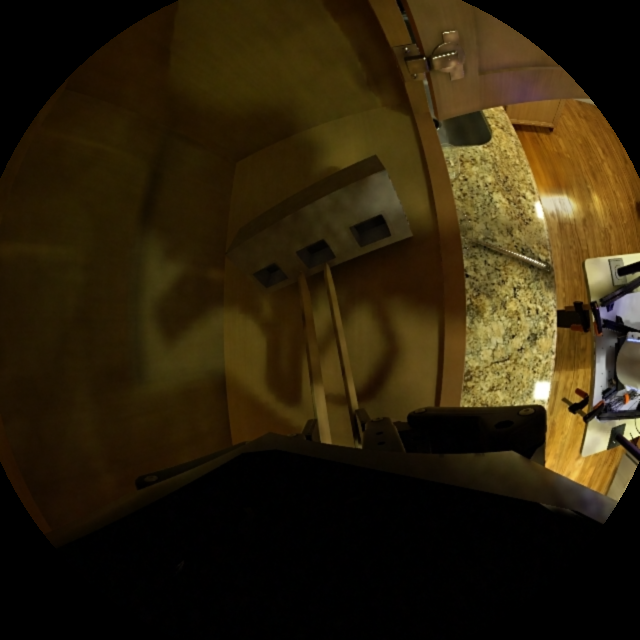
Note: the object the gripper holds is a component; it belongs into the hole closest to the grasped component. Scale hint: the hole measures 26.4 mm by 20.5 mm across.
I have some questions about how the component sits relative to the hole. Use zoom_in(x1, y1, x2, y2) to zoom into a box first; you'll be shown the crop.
zoom_in(220, 220, 370, 370)
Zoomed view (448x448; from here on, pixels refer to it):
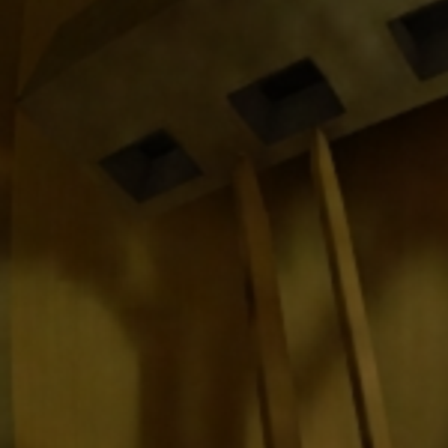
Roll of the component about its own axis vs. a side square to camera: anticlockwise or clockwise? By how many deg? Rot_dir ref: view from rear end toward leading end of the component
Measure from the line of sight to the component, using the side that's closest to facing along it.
16° anticlockwise
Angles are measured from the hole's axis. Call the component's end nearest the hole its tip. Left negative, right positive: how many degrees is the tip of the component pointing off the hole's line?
-12°
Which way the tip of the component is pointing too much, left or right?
It points too much to the left.
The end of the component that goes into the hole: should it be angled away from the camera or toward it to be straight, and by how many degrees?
Away from the camera, 9°
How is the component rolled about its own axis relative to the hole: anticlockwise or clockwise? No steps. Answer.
clockwise
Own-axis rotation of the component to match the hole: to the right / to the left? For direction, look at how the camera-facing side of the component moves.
left
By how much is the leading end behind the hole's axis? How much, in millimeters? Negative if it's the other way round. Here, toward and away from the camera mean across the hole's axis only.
13.1
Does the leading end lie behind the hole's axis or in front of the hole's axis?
behind
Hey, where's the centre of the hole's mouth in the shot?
[286, 103]
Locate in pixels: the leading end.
[280, 146]
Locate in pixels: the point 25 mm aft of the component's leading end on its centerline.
[292, 221]
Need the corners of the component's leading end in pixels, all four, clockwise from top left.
[234, 153], [317, 123], [326, 138], [245, 167]
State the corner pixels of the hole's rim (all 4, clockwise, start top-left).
[223, 96], [309, 55], [348, 111], [265, 147]
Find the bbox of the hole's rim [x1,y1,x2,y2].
[223, 55, 348, 147]
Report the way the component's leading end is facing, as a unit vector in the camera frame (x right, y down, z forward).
[-0.14, -0.88, 0.45]
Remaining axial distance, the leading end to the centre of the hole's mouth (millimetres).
2.1 mm
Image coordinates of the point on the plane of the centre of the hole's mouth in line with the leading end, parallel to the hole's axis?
[281, 141]
